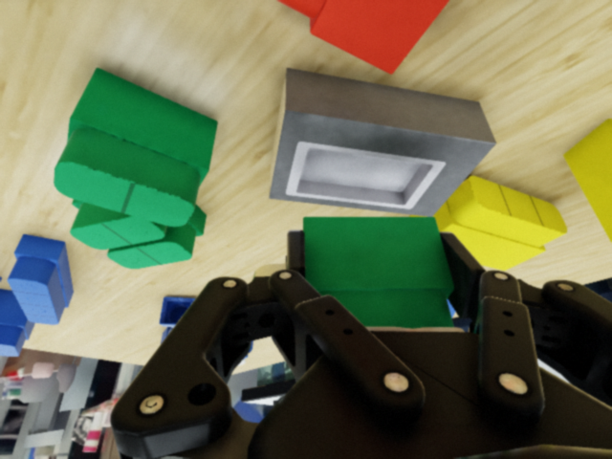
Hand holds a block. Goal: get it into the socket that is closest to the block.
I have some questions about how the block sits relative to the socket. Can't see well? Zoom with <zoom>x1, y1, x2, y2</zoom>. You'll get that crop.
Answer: <zoom>210, 120, 470, 380</zoom>
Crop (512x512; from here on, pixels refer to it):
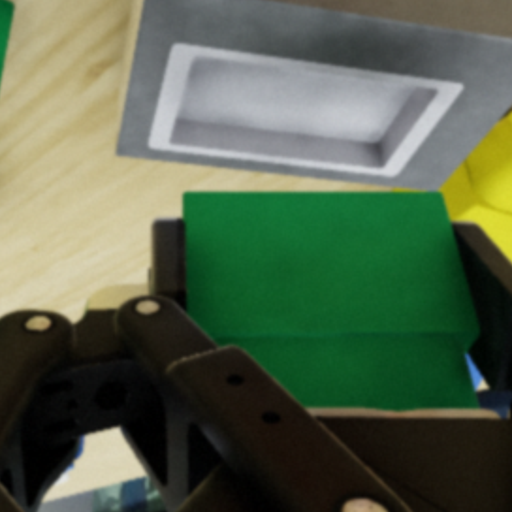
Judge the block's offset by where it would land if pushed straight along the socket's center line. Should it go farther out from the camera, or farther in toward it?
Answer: Farther in toward the camera, 1.5 mm.
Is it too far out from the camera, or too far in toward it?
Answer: Too far out from the camera, 1.5 mm.
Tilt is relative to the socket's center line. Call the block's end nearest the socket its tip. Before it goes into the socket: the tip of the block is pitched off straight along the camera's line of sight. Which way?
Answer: Away from the lens
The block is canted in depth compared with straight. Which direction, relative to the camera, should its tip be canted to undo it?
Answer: Toward the camera
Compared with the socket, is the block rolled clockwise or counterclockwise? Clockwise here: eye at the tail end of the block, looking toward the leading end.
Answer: Counterclockwise
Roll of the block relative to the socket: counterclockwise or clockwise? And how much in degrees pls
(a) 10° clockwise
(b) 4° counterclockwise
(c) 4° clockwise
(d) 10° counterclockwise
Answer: d
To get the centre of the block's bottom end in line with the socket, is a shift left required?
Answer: No
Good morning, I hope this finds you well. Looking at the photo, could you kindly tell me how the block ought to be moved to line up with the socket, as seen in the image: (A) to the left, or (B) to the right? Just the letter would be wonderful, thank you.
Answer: B
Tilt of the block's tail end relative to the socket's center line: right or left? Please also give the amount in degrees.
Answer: Right, 1°
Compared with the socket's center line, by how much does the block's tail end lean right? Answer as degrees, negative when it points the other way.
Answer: 1
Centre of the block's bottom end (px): (304,228)
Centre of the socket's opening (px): (298,118)
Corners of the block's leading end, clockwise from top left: (182,190), (444,191), (408,261), (181,261)
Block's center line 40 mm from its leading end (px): (323,374)
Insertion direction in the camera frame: [-0.01, -0.84, 0.54]
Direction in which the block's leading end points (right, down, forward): [-0.01, -0.80, 0.60]
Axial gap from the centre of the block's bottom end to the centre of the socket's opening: 35.7 mm
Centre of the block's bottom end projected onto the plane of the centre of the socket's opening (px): (291,122)
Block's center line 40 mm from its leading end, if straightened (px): (321,378)
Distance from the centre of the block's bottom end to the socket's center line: 2.5 mm
